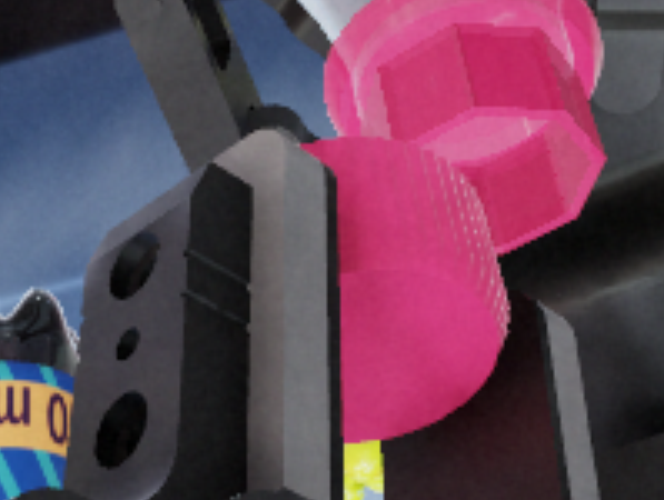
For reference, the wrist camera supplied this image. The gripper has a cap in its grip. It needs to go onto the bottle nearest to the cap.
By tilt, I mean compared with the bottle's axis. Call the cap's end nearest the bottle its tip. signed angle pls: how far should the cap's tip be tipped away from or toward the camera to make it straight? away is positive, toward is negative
-4.2°
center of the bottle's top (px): (490, 185)
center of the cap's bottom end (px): (340, 243)
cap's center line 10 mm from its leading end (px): (353, 316)
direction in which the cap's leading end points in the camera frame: [-0.11, -0.76, 0.64]
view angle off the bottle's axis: 50.7°
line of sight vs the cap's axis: 47.5°

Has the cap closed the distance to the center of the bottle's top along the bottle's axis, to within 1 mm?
no
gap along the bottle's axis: 6 mm
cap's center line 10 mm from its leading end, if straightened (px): (353, 320)
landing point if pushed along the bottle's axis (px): (333, 203)
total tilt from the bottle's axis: 4.2°
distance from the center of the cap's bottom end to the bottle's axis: 17 mm
